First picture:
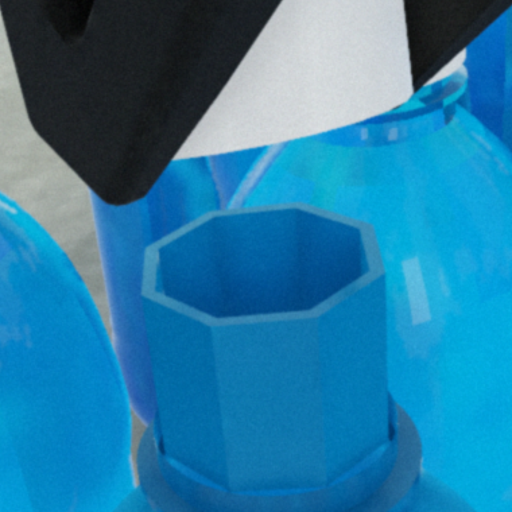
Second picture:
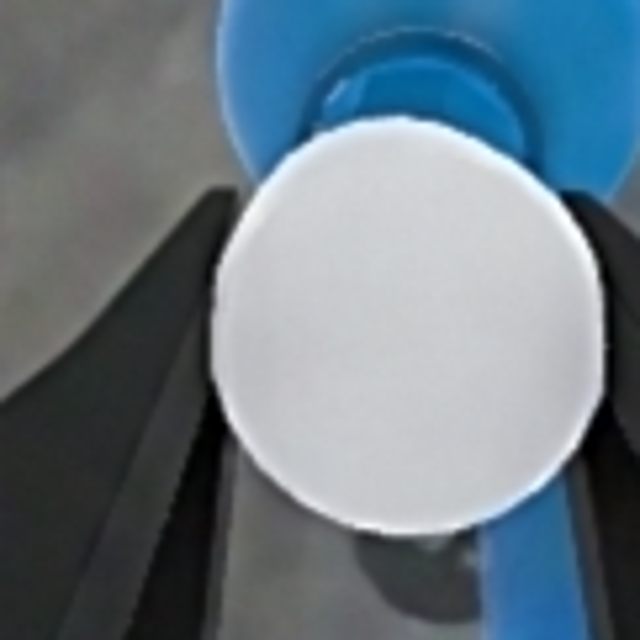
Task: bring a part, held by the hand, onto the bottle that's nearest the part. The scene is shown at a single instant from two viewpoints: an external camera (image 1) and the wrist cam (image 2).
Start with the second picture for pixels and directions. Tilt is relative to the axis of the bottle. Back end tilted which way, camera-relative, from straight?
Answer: Toward the camera.
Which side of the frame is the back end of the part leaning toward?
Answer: Right
